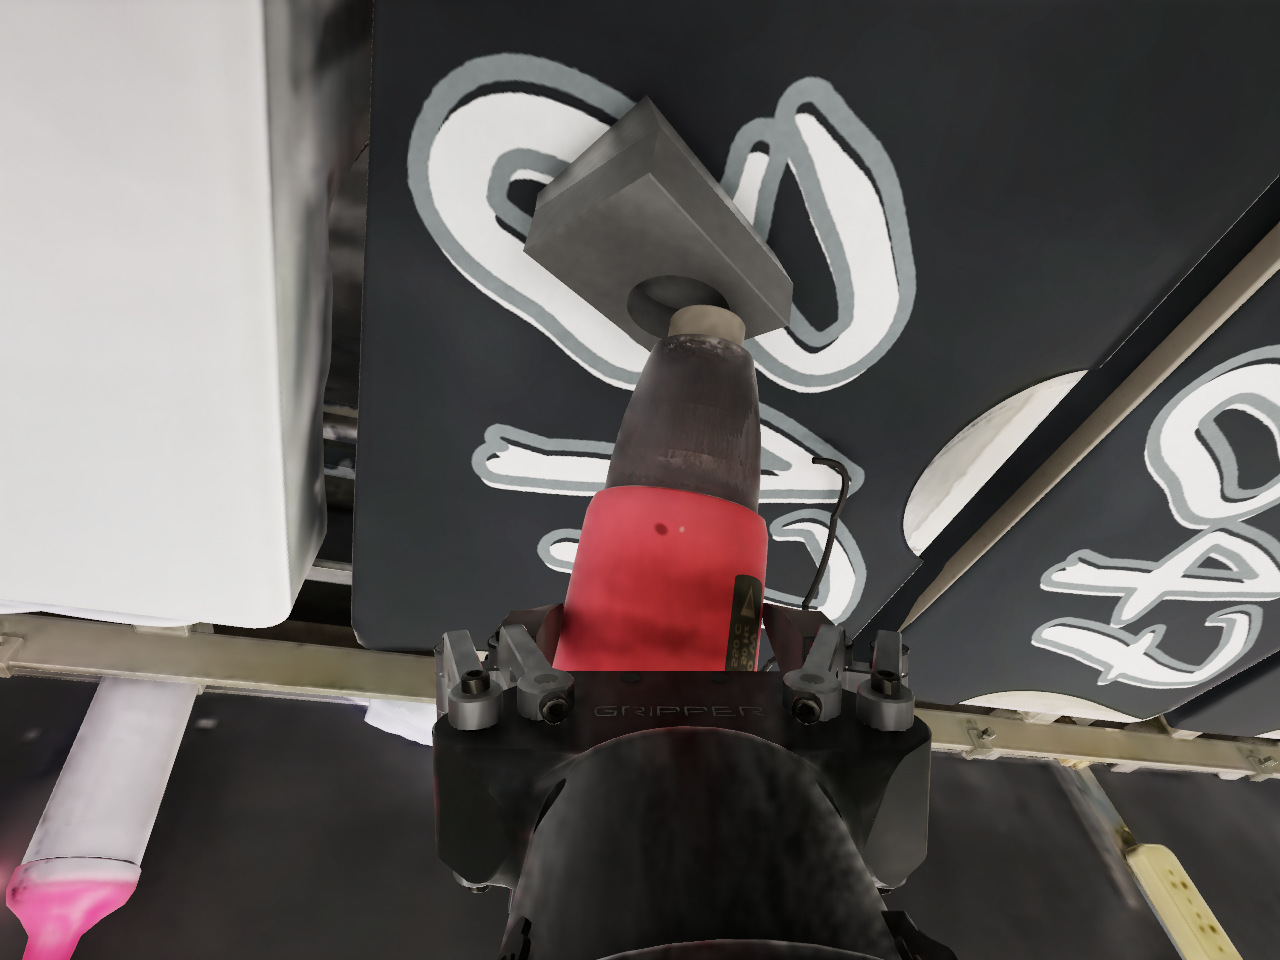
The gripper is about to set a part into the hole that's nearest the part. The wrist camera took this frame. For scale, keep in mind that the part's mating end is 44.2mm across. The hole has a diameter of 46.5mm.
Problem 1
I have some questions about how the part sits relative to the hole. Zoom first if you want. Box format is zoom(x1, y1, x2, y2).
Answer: zoom(450, 140, 990, 680)
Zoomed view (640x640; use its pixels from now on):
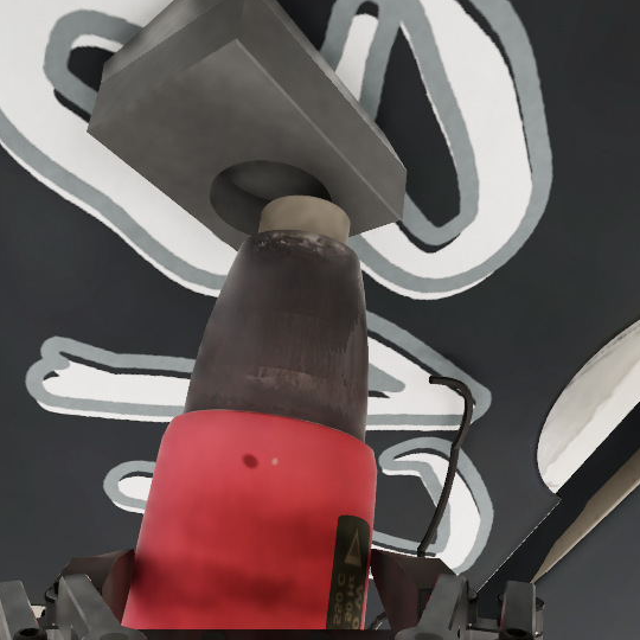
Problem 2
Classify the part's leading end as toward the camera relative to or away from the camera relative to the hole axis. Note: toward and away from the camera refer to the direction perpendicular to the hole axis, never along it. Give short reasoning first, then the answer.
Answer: Leading end at [305, 218], hole at [270, 203]
Gap along the axis ≈ 10.1 mm
Pushed straight in, it lands at [309, 195]
Its miss has a component of 13.6 px toward the camera
Scale that way ≈ 1.72 px/mm
Offset = 13.6 / 1.72 = 7.9 mm
Answer: Toward
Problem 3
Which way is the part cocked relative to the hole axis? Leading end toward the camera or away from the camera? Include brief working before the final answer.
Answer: If it were straight, the part would be seen about 54° from end-on
It's seen about 61° from end-on
Its back end leans 61 - 54 = 7° away from the camera, so its leading end points toward the camera
Answer: Toward
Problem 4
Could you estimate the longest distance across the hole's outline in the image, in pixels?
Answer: 124
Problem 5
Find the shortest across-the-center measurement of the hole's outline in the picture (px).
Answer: 78
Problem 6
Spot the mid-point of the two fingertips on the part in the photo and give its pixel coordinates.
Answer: [251, 550]
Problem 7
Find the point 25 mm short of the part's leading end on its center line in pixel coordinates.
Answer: [295, 282]
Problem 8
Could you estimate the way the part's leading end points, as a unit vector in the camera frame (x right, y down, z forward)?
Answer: [0.17, -0.96, 0.24]
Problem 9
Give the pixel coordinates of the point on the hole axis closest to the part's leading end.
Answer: [266, 225]
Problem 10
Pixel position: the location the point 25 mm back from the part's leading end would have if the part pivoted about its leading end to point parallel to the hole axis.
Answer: [296, 277]
